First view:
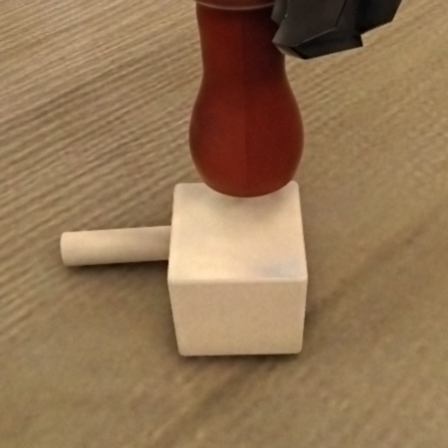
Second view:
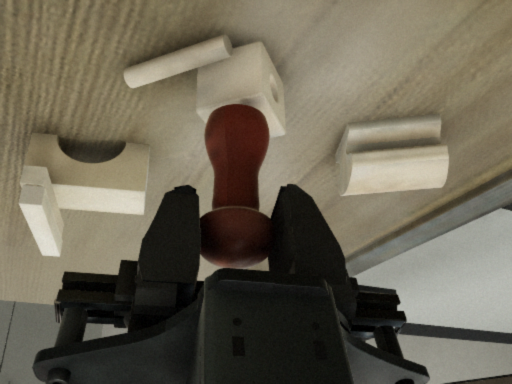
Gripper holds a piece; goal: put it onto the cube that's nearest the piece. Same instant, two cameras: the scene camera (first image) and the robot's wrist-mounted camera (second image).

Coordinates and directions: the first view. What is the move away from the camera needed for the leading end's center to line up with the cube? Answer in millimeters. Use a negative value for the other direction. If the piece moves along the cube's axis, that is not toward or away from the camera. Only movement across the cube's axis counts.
-12

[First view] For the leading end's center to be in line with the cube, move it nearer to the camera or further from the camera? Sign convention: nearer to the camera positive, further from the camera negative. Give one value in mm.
12
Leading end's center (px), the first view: [247, 165]
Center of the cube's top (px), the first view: [236, 224]
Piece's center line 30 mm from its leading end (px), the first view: [243, 39]
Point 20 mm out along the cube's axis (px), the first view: [234, 150]
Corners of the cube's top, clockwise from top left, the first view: [173, 180], [298, 177], [308, 274], [166, 277]
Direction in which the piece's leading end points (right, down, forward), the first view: [0.04, 0.66, 0.75]
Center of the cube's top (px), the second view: [242, 124]
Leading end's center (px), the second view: [237, 120]
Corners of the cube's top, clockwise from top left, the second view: [194, 112], [262, 95], [286, 136], [225, 149]
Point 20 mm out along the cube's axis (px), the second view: [242, 166]
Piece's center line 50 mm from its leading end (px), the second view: [235, 243]
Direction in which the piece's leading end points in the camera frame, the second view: [0.00, -0.89, 0.45]
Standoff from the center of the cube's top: 7 mm
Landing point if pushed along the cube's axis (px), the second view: [237, 107]
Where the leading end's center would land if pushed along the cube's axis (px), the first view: [247, 188]
